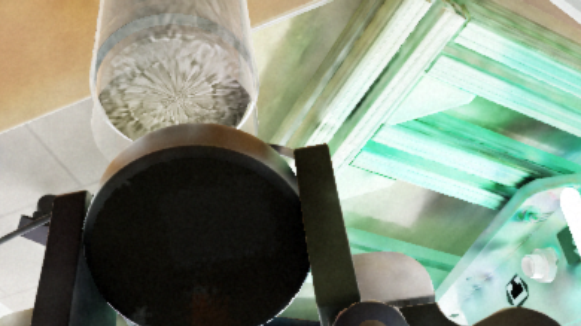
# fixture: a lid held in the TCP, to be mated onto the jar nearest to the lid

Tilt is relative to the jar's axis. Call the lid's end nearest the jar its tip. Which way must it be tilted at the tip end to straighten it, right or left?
left
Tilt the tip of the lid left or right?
Left
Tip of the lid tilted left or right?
Right
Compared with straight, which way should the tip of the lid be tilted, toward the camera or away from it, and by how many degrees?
Toward the camera, 19.5°
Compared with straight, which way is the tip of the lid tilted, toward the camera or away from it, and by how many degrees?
Away from the camera, 19.5°
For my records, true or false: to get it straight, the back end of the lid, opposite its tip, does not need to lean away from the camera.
False
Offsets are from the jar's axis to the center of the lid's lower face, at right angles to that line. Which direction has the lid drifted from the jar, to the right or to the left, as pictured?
It has drifted to the right.
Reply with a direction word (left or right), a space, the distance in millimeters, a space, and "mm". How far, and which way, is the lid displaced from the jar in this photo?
right 4.9 mm
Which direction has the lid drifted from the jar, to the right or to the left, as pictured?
It has drifted to the right.
